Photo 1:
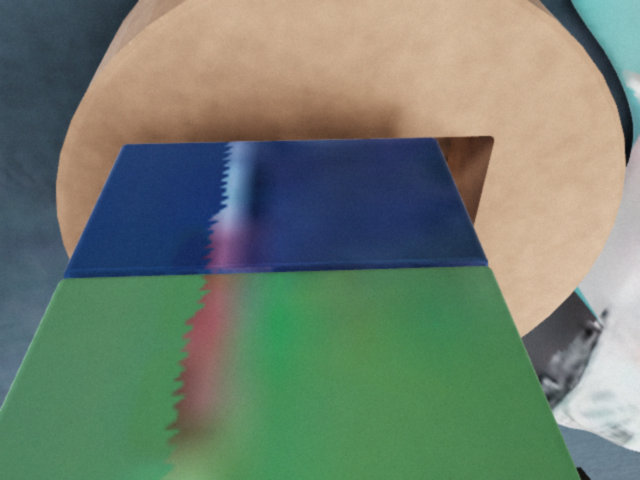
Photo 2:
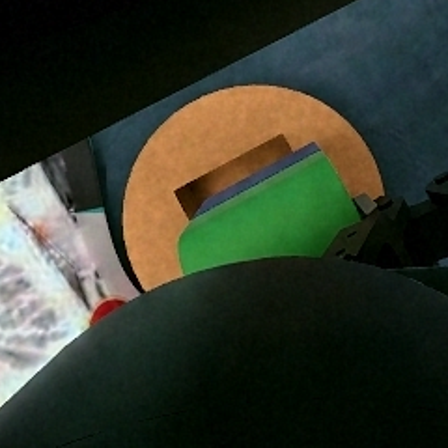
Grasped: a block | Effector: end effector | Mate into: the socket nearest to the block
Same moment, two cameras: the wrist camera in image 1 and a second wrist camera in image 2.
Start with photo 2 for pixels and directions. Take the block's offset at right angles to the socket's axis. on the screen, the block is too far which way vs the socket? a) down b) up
a
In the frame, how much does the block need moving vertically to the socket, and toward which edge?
1.3 mm, toward the top edge
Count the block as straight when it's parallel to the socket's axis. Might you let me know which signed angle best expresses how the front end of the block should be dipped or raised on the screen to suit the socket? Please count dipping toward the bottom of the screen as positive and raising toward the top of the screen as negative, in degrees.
+3°
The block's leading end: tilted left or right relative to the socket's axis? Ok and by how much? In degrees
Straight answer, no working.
Left, 2 degrees
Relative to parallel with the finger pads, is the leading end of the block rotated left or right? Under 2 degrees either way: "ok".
ok
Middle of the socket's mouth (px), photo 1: (344, 248)
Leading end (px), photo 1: (286, 258)
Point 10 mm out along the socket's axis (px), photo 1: (347, 276)
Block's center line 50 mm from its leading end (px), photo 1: (286, 463)
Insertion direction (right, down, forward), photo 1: [-0.06, -0.67, 0.74]
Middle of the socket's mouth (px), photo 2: (257, 215)
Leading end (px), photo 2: (289, 222)
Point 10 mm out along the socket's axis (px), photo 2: (255, 219)
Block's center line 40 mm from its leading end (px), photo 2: (291, 248)
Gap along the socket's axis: 12.4 mm
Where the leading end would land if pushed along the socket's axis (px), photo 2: (289, 217)
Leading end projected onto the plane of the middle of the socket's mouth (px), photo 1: (285, 223)
